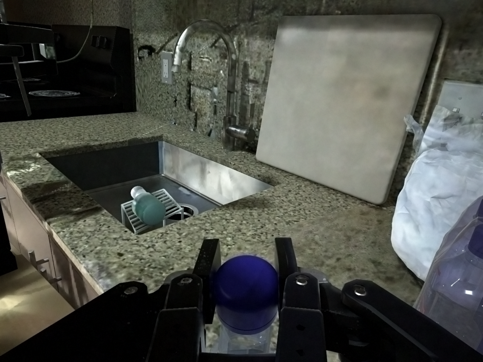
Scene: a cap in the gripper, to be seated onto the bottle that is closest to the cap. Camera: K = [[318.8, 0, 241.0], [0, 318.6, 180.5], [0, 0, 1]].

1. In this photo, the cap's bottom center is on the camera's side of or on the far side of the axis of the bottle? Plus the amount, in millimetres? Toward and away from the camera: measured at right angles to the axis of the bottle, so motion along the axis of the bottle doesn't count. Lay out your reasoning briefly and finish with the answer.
Bottom at (247, 305), bottle at (246, 326)
Gap along the axis ≈ 5.6 mm
Pushed straight on, it lands at (246, 314)
Its miss has a component of 12.2 px away from the camera
Scale that way ≈ 1.67 px/mm
Offset = 12.2 / 1.67 = 7.3 mm
=> far side, 7.3 mm

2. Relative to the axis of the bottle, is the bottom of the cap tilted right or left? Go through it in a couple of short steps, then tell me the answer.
Bottom at (247, 305)
20 mm back along its center line: (246, 278)
If it were straight, that would be at (250, 270)
The difference has a component of 3.4 px left
At about 2.28 px/mm, that's 3.4 / 2.28 = 1.5 mm
Its top leans asin(1.5 / 20) = 4° that way, so its bottom points right
=> right

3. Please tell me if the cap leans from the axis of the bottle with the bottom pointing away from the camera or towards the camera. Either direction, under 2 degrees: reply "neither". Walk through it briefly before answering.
If it were straight, the cap would be seen about 47° from end-on
It's seen about 33° from end-on
Its top leans 47 - 33 = 14° towards the camera, so its bottom points away from the camera
=> away
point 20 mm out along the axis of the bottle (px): (250, 291)
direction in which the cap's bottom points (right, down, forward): [0.02, 0.81, 0.59]
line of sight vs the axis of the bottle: 43 degrees
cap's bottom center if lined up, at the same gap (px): (247, 317)
